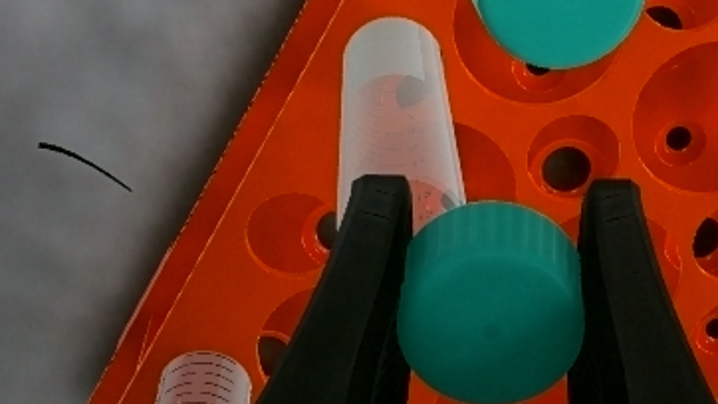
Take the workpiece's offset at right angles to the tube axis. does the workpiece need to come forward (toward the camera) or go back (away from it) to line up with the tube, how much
back, 1.5 mm
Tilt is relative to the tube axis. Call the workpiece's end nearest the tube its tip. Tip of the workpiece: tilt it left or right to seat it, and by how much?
Left by 6°
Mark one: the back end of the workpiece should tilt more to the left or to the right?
right
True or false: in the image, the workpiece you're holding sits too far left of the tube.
False
